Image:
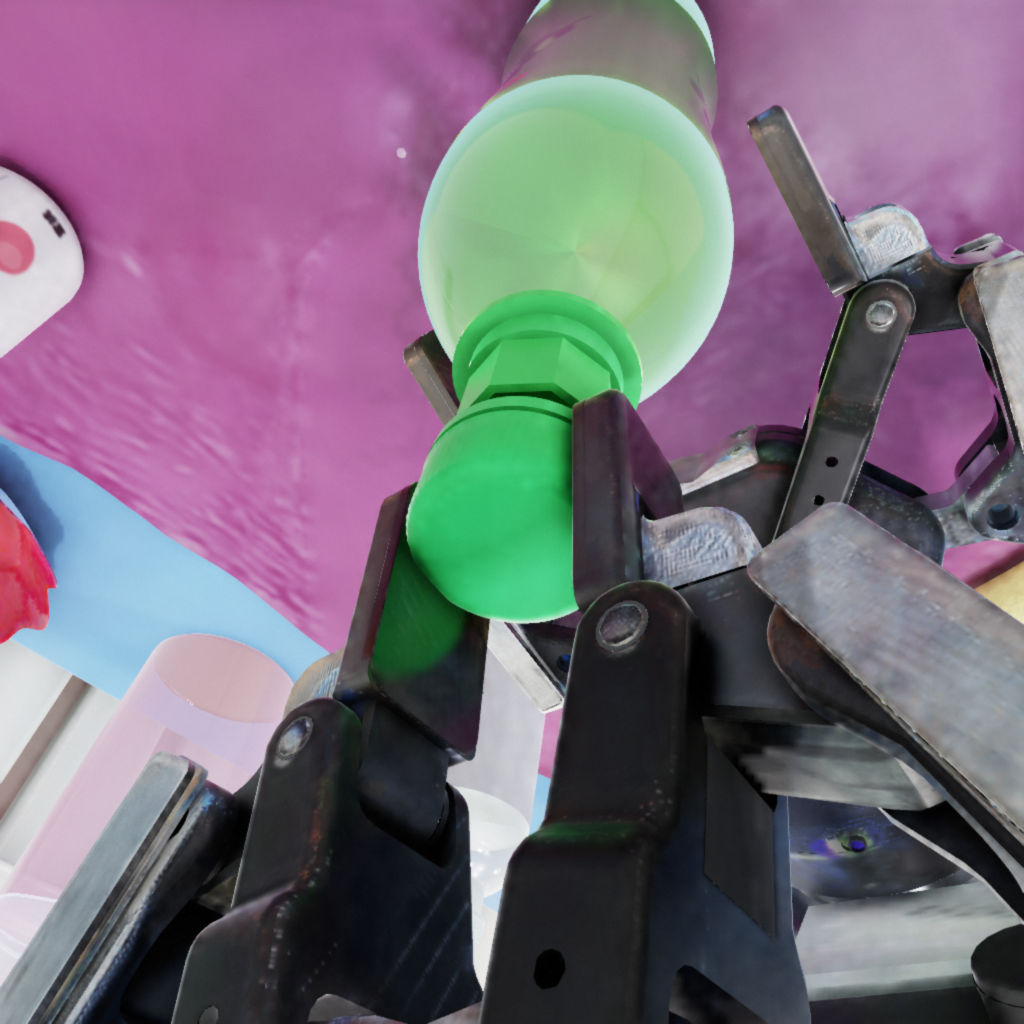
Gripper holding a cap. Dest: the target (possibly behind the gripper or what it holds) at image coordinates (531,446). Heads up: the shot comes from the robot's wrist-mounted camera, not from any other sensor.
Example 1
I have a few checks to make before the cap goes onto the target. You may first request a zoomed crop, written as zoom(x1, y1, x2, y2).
zoom(410, 350, 680, 620)
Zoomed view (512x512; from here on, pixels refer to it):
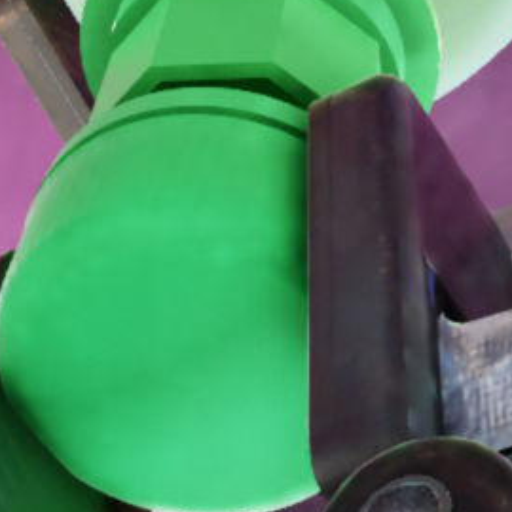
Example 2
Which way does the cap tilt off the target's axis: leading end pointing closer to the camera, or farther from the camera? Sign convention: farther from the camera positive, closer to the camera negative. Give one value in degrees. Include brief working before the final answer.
If it were straight, the cap would be seen about 42° from end-on
It's seen about 37° from end-on
Its back end leans 42 - 37 = 5° closer to the camera, so its leading end points farther from the camera
So: +5
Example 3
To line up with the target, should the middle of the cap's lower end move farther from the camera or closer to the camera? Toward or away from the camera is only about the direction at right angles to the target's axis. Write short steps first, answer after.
Leading end at [218, 250], target at [230, 183]
Gap along the axis ≈ 5.2 mm
Pushed straight on, it lands at [226, 208]
Its miss has a component of 25.3 px farther from the camera
Scale that way ≈ 9.55 px/mm
Offset = 25.3 / 9.55 = 2.6 mm
So: closer
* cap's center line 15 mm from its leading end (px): [189, 372]
